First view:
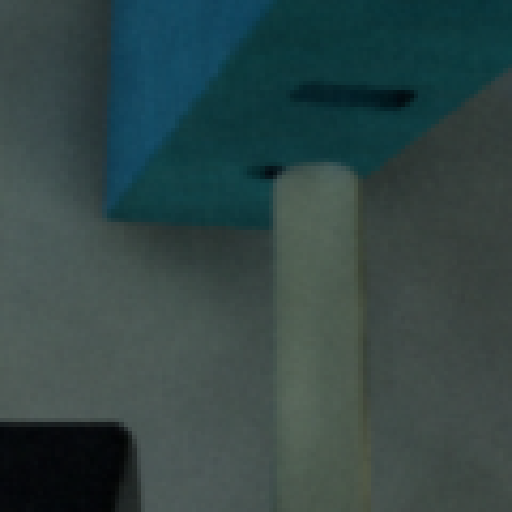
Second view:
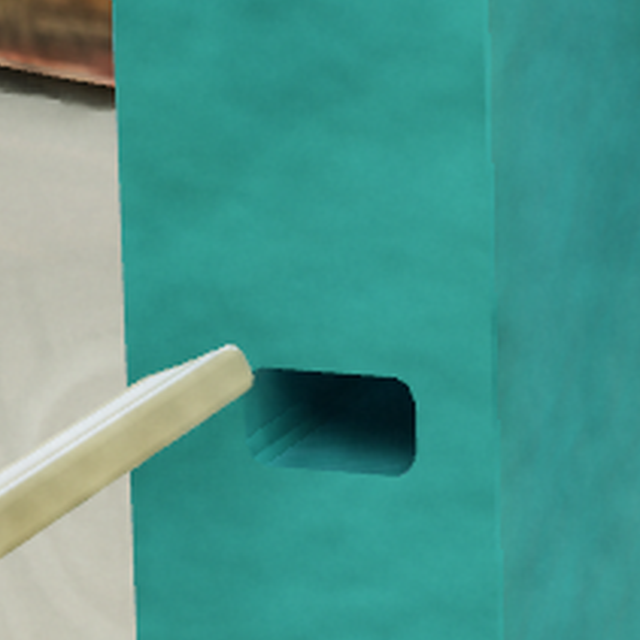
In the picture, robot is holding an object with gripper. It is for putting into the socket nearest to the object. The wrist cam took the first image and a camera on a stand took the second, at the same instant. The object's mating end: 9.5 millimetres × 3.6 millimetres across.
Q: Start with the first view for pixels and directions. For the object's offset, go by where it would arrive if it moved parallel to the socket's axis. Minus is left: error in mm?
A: -3.9 mm

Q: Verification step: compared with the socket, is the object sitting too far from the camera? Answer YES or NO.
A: NO

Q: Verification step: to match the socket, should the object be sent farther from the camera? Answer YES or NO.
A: YES

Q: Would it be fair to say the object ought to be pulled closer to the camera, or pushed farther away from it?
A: pushed
